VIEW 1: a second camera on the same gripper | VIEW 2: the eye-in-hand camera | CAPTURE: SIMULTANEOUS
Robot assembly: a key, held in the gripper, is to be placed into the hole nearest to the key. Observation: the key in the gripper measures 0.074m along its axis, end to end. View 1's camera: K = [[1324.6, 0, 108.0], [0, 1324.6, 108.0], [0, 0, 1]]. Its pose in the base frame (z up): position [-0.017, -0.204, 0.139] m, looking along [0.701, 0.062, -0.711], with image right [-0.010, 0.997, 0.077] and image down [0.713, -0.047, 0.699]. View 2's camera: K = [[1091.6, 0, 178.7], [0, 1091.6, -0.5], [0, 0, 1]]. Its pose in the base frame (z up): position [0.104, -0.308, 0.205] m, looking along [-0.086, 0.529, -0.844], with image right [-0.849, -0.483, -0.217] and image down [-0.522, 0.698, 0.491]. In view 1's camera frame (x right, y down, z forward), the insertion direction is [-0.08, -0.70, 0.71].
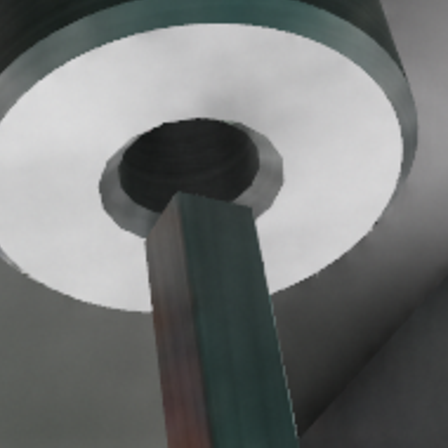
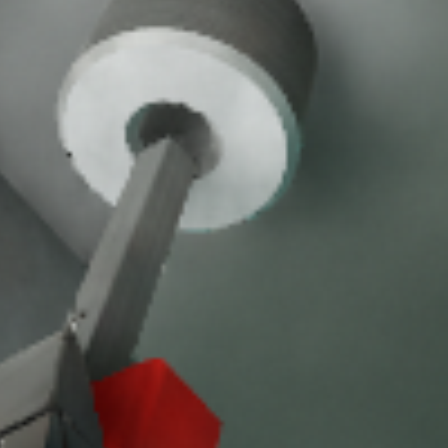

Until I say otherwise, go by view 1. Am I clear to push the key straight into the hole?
Yes. It's lined up and straight, so push it straight in.
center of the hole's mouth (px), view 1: (191, 183)
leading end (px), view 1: (197, 222)
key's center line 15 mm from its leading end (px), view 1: (219, 359)
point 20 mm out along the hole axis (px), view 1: (220, 360)
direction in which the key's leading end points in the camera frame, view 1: [-0.07, -0.71, 0.70]
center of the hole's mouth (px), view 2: (173, 141)
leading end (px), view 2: (168, 159)
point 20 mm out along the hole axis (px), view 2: (145, 216)
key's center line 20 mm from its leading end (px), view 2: (138, 237)
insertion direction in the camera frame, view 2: [0.22, -0.49, 0.84]
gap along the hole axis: 5.0 mm
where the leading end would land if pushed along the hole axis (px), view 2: (174, 142)
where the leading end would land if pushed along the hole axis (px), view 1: (191, 182)
